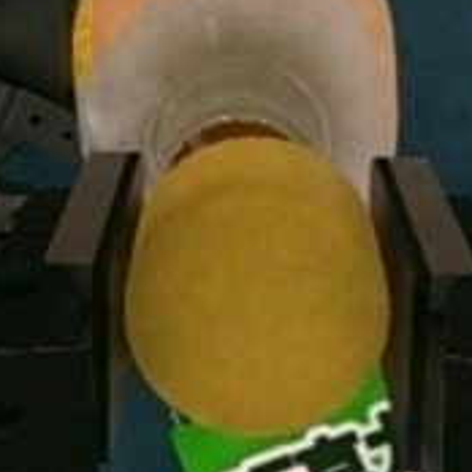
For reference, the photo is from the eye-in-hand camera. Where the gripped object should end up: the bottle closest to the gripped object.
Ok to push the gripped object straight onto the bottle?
Not yet. Shift the gripped object 2 mm left and 2 mm away from the camera. Then guide it straight on.
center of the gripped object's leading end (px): (255, 251)
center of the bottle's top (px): (239, 193)
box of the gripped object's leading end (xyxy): [135, 136, 376, 362]
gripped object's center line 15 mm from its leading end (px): (256, 304)
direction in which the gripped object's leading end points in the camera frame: [0.04, -0.18, 0.98]
